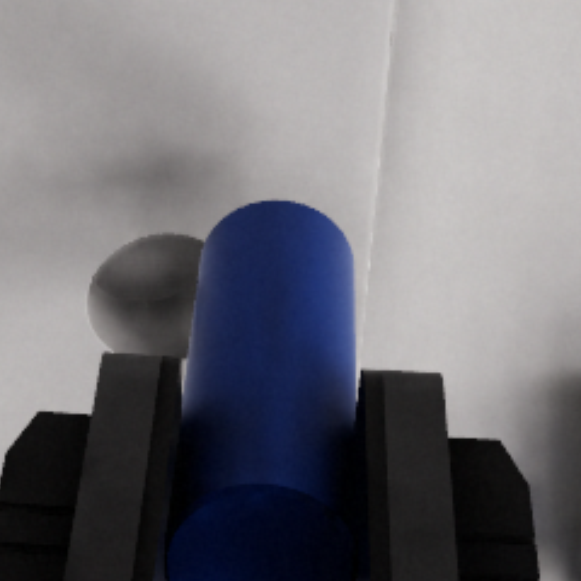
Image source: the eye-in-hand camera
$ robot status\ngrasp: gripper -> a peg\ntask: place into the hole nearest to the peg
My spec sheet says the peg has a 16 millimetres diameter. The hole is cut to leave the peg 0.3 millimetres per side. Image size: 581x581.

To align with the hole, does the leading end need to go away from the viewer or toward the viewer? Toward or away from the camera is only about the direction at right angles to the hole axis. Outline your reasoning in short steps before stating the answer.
Leading end at (277, 265), hole at (162, 300)
Gap along the axis ≈ 11.9 mm
Pushed straight in, it lands at (257, 211)
Its miss has a component of 57.6 px toward the viewer
Scale that way ≈ 7.73 px/mm
Offset = 57.6 / 7.73 = 7.5 mm
Final answer: away
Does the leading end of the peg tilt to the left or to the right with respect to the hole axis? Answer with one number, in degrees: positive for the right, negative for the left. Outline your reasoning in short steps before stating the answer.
Leading end at (277, 265)
30 mm back along its center line: (267, 431)
If it were straight, that would be at (337, 432)
The difference has a component of 67.2 px to the left
At about 11.11 px/mm, that's 67.2 / 11.11 = 6.0 mm
Its tail end leans asin(6.0 / 30) = 12° that way, so its leading end points to the right
Final answer: 12
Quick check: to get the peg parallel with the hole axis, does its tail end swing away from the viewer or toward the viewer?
away
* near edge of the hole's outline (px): (142, 237)
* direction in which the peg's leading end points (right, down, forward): [0.06, -0.50, 0.87]
